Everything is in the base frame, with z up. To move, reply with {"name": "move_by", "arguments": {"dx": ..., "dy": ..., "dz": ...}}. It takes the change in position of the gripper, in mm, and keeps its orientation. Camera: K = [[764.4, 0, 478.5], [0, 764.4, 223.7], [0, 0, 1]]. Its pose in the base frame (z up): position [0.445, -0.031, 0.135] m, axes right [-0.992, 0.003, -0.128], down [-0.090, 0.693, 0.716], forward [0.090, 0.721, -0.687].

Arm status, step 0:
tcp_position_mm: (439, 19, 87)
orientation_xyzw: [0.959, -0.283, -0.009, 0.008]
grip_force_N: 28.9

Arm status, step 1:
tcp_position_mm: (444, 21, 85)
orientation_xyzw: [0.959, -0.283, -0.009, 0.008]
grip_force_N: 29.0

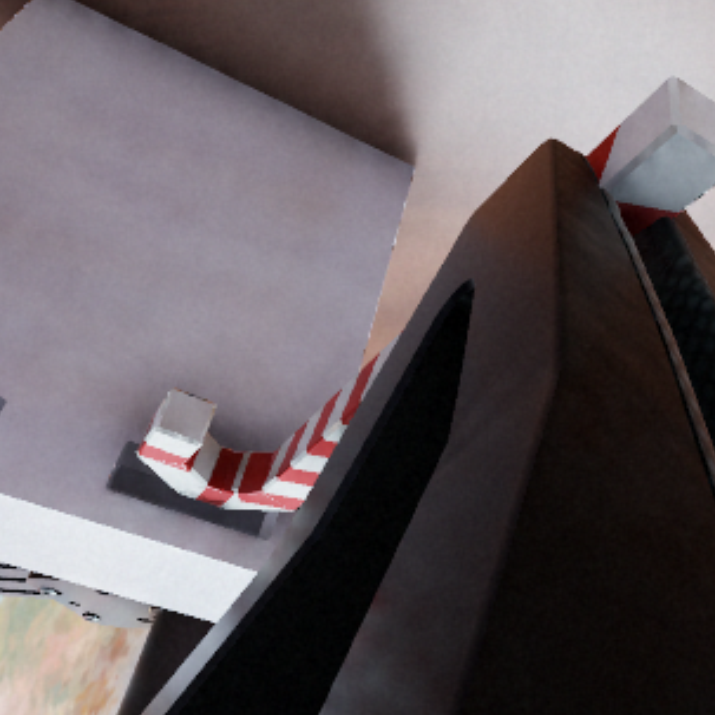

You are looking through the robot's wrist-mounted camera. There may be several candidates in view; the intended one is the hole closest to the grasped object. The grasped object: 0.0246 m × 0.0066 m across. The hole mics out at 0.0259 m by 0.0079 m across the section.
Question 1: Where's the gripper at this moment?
(444, 21, 85)

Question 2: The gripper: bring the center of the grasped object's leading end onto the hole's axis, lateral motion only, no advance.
{"name": "move_by", "arguments": {"dx": 1, "dy": 0, "dz": 1}}

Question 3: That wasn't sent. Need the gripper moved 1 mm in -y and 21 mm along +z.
{"name": "move_by", "arguments": {"dx": 0, "dy": -1, "dz": 21}}
